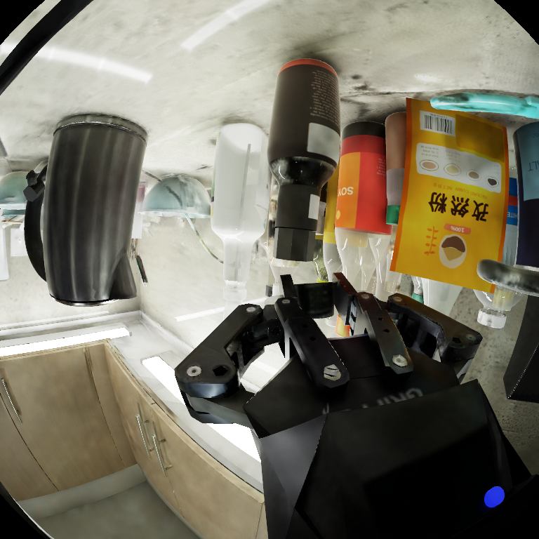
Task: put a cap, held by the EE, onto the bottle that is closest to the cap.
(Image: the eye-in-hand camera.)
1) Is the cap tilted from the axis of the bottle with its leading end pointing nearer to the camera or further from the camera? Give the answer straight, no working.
Further

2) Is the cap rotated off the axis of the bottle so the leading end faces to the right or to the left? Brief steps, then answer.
Leading end at [310, 283]
20 mm back along its center line: [311, 310]
If it were straight, that would be at [307, 309]
The difference has a component of 4.5 px to the right
At about 1.36 px/mm, that's 4.5 / 1.36 = 3.3 mm
Its back end leans asin(3.3 / 20) = 9° that way, so its leading end points to the left
So: Left

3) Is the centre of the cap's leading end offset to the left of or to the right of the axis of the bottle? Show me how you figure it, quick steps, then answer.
Leading end at [310, 283], bottle at [292, 258]
Gap along the axis ≈ 16.6 mm
Pushed straight on, it lands at [312, 260]
Its miss has a component of 20.2 px to the right
Scale that way ≈ 1.41 px/mm
Offset = 20.2 / 1.41 = 14.3 mm
So: Right

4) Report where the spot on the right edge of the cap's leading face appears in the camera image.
[333, 281]

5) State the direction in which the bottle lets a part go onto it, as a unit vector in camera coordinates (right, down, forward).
[0.08, -0.99, -0.14]

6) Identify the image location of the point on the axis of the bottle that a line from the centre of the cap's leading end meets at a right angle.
[290, 282]

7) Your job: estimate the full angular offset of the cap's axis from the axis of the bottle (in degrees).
15°
